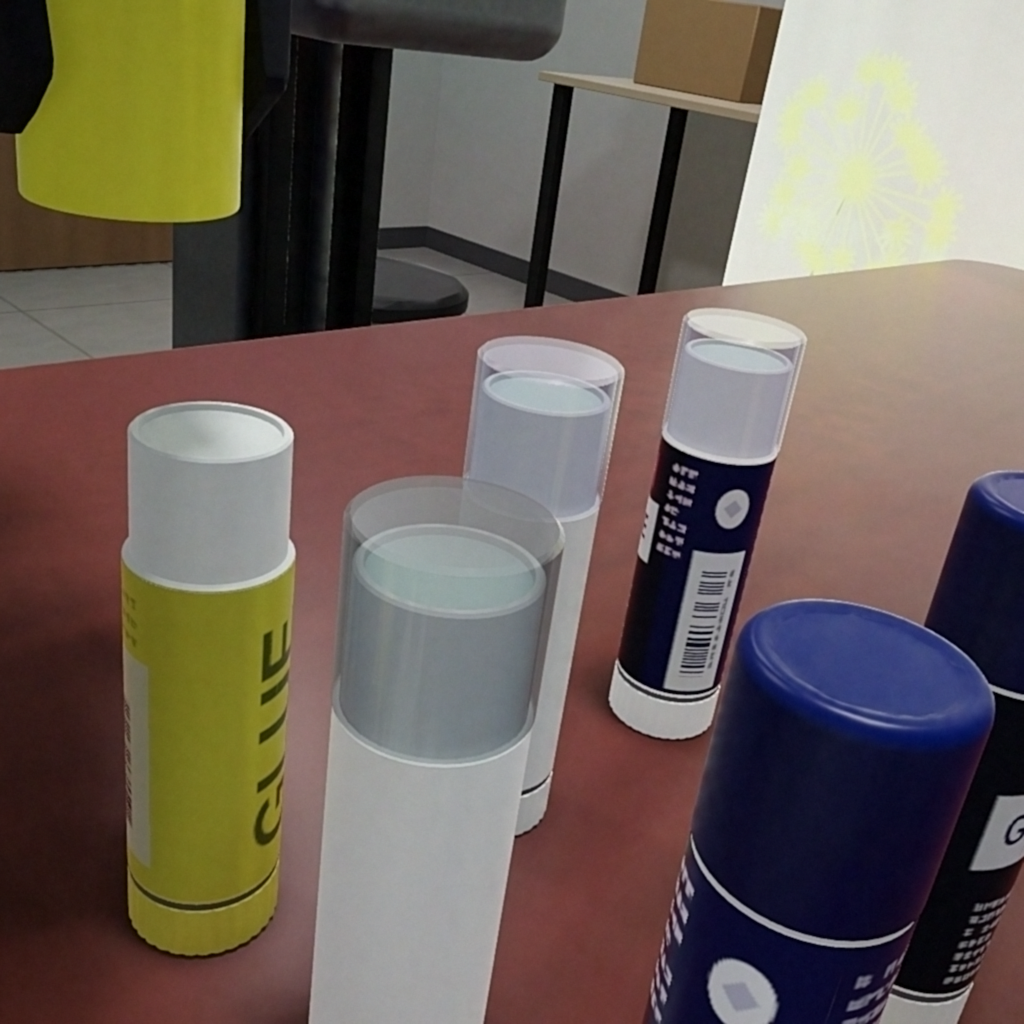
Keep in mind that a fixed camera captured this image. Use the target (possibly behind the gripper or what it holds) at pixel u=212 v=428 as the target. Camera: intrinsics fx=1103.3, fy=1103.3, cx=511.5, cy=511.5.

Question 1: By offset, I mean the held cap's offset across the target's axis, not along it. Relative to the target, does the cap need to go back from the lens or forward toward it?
Back from the lens, 6.3 mm.
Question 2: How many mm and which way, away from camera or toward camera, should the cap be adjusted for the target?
6.3 mm away from the camera.
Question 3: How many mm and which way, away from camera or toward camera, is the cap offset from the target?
6.3 mm toward the camera.
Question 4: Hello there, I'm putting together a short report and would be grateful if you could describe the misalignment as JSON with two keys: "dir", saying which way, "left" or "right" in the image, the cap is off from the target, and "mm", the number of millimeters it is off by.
{"dir": "left", "mm": 9.9}
